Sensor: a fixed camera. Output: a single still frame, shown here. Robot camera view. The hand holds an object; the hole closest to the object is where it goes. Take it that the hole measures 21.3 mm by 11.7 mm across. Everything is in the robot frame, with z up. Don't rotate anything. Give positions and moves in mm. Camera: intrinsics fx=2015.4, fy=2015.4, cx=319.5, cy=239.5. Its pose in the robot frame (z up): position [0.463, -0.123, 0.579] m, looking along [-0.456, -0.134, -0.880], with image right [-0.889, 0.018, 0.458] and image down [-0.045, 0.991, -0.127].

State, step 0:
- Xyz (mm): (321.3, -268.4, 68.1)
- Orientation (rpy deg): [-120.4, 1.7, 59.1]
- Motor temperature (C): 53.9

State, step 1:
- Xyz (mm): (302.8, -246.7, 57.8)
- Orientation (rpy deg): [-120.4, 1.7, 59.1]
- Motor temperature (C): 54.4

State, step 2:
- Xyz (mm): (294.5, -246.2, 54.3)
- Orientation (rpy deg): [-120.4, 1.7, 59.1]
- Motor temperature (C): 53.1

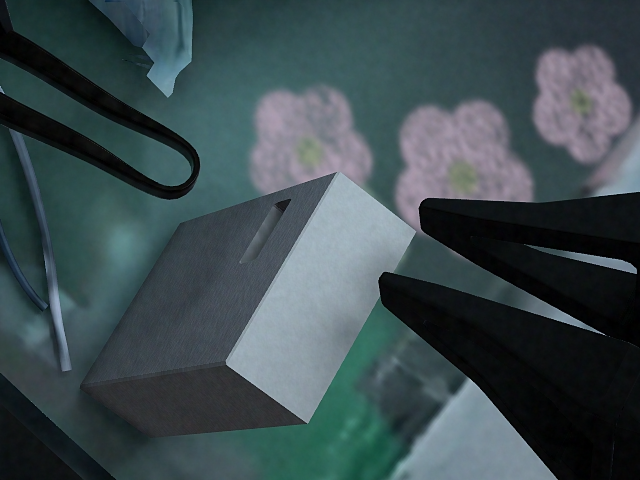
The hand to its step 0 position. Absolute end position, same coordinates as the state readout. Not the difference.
(321.3, -268.4, 68.1)

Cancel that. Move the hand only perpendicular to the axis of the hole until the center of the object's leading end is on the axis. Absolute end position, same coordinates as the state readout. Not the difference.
(294.1, -246.8, 54.7)

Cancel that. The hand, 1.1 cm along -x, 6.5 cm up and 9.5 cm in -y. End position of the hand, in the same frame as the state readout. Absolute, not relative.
(283.5, -341.2, 119.3)
